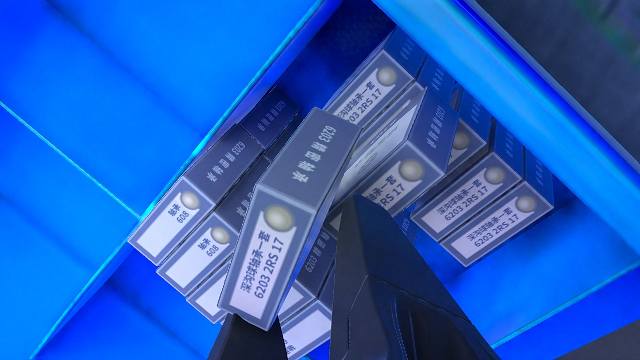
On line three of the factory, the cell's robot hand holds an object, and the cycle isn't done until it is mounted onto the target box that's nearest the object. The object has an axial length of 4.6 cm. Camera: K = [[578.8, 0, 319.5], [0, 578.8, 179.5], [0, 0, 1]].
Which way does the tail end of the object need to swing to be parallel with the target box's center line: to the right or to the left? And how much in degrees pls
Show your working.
Leading end at [316, 175]
30 mm back along its center line: [283, 229]
If it were straight, that would be at [283, 227]
The difference has a component of 0.2 px to the right
At about 3.51 px/mm, that's 0.2 / 3.51 = 0.1 mm
Its tail end leans asin(0.1 / 30) = 0° that way
So: 0°
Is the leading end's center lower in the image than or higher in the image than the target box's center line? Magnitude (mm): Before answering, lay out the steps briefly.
Leading end at [316, 175], target box at [358, 104]
Gap along the axis ≈ 47.0 mm
Pushed straight on, it lands at [352, 116]
Its miss has a component of 12.0 px toward the bottom of the picture
Scale that way ≈ 2.44 px/mm
Offset = 12.0 / 2.44 = 4.9 mm
So: lower, 4.9 mm
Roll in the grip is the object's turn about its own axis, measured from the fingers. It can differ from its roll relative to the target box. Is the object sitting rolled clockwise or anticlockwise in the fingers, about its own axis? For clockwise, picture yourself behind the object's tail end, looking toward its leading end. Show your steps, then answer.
Across its leading end, its midline runs from [292, 164] to [339, 185]
Square in the fingers, that would run from [296, 158] to [334, 191]
So it's rolled about 20° anticlockwise
So: anticlockwise
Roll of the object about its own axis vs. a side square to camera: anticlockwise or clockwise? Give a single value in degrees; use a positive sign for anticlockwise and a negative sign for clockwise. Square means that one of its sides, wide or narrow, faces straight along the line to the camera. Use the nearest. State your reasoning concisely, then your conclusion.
Across its leading end, its midline runs from [292, 164] to [339, 185]
Square to the camera, that would run from [294, 161] to [337, 188]
So it's rolled about 8° anticlockwise
So: 8
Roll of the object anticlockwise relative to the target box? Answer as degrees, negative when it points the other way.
20
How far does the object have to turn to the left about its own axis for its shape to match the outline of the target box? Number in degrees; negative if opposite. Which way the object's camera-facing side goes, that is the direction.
-20
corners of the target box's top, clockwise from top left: [382, 47], [416, 79], [337, 155], [306, 128]
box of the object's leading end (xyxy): [274, 104, 364, 236]
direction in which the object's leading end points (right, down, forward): [0.29, -0.50, 0.82]
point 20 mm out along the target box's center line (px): [344, 126]
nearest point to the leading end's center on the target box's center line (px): [322, 162]
